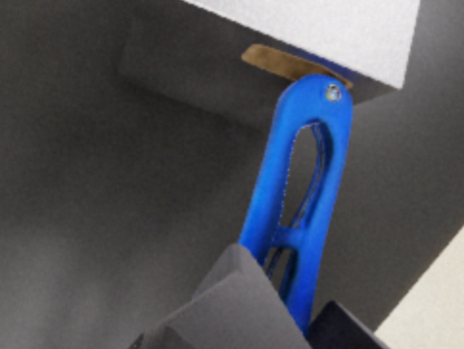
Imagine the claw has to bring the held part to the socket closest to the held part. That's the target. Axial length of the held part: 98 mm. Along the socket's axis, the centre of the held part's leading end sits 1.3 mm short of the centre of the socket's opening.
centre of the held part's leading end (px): (324, 78)
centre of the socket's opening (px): (298, 70)
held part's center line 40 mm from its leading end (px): (280, 248)
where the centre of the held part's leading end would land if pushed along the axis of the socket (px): (326, 73)
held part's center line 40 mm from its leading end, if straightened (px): (280, 248)
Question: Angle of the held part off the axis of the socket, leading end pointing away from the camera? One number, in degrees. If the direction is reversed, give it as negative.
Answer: -1.5
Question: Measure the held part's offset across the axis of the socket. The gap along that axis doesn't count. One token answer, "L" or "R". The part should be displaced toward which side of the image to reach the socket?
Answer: L
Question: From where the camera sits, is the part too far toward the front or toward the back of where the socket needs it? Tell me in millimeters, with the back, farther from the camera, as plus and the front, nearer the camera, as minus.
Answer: -3 mm
